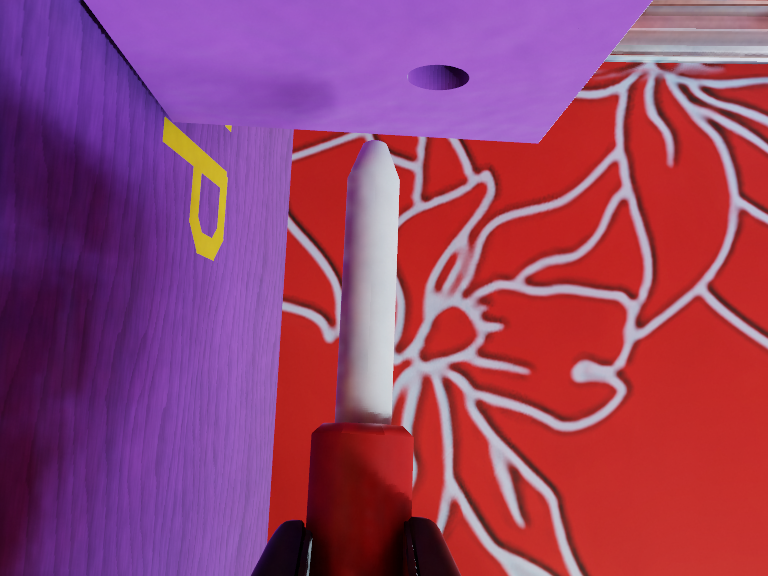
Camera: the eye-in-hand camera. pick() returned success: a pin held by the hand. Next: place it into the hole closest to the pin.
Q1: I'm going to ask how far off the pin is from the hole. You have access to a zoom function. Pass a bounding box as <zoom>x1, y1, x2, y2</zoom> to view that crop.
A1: <zoom>210, 0, 540, 330</zoom>
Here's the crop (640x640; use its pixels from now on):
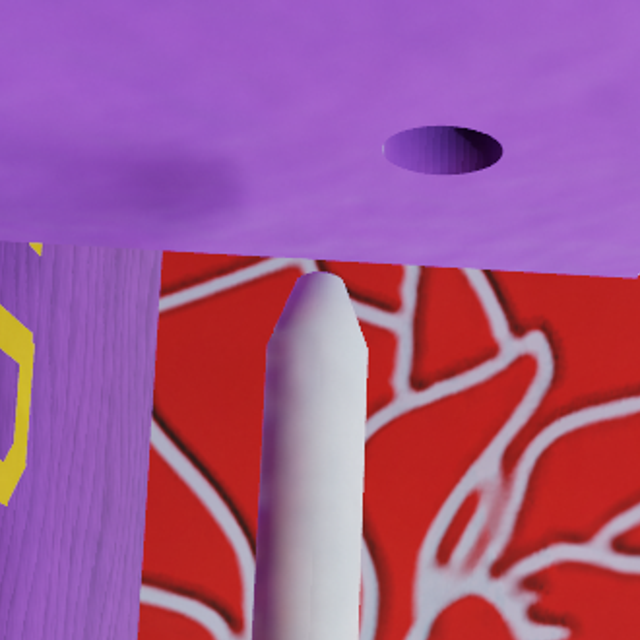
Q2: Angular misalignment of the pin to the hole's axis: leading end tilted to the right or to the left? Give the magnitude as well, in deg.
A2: 1° left
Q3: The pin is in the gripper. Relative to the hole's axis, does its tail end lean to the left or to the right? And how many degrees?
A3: 1° right
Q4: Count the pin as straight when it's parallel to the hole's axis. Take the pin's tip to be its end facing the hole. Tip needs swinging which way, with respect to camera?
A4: Toward the camera.
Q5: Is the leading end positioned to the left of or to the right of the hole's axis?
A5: Left
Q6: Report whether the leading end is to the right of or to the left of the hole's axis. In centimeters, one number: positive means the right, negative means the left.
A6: -0.92
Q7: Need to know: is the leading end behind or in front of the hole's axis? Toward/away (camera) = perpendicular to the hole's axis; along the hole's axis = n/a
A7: Behind
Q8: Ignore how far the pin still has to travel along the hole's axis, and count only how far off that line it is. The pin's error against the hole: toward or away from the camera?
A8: Away
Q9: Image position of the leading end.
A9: [320, 279]
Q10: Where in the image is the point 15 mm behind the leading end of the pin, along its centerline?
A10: [312, 457]
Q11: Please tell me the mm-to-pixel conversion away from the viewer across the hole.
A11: 5.2
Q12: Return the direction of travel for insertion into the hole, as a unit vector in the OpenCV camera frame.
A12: [0.05, -0.99, 0.12]
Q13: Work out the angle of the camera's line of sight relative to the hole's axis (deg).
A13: 67
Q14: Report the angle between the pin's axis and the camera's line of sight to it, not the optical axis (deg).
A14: 65
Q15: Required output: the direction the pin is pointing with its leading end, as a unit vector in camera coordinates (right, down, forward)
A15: [0.04, -0.97, 0.24]
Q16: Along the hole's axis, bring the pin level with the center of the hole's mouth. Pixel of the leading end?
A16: [326, 165]
